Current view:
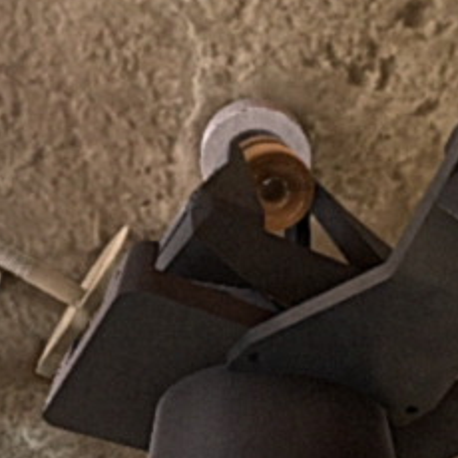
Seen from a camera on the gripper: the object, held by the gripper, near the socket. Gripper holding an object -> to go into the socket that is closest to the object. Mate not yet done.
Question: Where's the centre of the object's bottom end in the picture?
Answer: (260, 171)

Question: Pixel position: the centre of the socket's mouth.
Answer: (256, 162)

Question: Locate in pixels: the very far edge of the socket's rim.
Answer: (263, 193)

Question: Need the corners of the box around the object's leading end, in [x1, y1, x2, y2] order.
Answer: [223, 135, 297, 207]

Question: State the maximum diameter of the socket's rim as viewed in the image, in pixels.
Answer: 70

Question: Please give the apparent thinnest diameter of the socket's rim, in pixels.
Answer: 65

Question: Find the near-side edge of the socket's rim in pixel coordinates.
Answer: (249, 129)

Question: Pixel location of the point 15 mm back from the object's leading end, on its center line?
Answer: (267, 183)

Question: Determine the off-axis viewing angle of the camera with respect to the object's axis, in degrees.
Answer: 22

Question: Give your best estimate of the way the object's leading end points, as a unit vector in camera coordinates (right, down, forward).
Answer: [-0.14, -0.23, 0.96]

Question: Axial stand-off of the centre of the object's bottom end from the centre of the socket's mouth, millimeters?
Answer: Can't tell exactly at this size: probably 17 to 41 mm. A closer look would settle it.

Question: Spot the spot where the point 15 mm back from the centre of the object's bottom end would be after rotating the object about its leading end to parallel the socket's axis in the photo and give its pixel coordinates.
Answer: (263, 186)

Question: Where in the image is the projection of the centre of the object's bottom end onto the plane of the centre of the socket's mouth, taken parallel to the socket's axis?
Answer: (256, 152)

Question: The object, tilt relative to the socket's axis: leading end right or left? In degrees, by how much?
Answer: 7° left

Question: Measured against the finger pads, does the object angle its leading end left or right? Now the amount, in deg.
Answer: 0°

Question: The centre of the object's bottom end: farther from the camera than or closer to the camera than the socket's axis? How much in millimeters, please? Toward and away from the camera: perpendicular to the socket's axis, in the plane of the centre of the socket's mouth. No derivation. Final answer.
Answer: 5.2 mm closer

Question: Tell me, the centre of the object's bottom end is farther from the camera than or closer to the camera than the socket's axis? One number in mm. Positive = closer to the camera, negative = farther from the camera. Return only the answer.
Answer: 5.2
